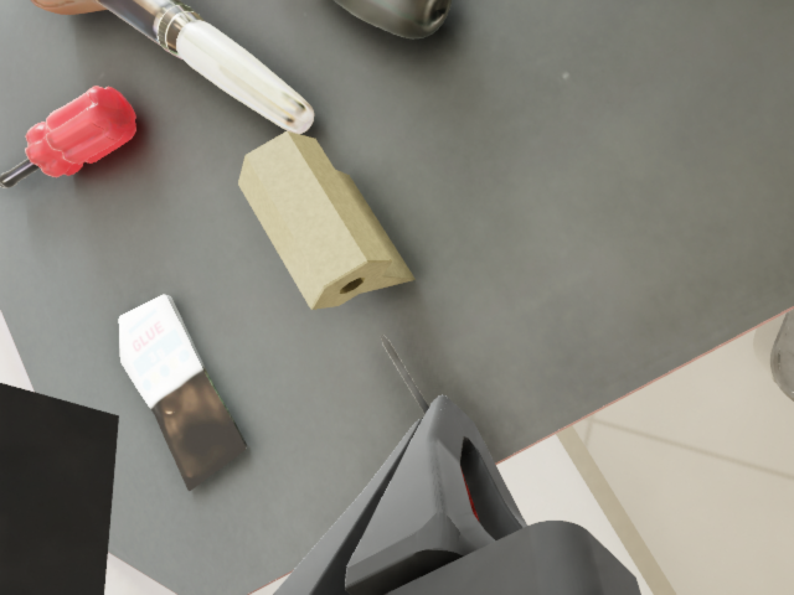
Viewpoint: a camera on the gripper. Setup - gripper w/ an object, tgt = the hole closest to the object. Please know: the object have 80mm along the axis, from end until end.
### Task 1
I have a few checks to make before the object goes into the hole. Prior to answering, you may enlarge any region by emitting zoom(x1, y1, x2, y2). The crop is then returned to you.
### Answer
zoom(270, 220, 470, 420)
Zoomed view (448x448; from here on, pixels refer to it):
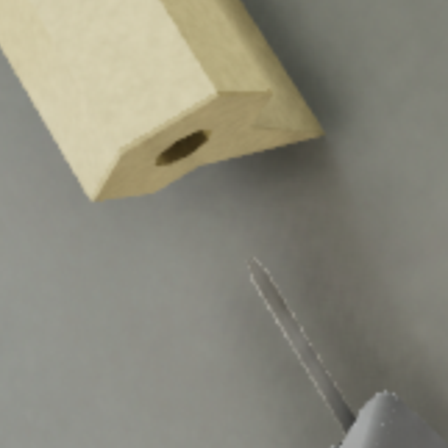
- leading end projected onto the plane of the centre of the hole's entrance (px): (192, 164)
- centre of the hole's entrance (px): (183, 147)
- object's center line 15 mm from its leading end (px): (308, 357)
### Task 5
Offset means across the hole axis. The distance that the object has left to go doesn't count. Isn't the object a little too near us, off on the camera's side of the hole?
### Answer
No
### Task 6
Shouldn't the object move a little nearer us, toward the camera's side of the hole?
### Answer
Yes
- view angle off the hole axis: 74 degrees
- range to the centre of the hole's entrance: 16.9 cm
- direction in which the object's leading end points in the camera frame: [-0.51, -0.83, 0.23]
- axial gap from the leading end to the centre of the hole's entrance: 14.5 mm
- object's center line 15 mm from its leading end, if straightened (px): (309, 357)
